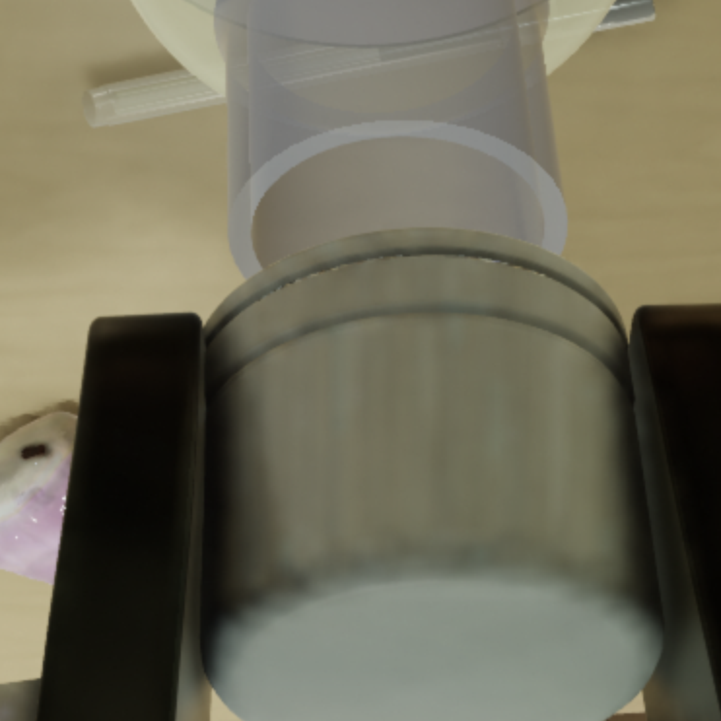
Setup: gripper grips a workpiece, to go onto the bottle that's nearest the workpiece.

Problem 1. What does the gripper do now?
Shift the workpiece 6.2 mm towards the camera. Then push it straight on.
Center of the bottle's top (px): (399, 237)
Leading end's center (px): (409, 359)
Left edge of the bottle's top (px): (227, 247)
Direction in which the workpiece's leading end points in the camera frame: [-0.04, -0.72, 0.70]
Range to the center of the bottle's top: 11.6 cm
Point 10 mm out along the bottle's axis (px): (406, 351)
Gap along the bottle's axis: 6.5 mm
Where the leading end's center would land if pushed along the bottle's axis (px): (405, 288)
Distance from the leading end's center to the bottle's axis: 6.2 mm
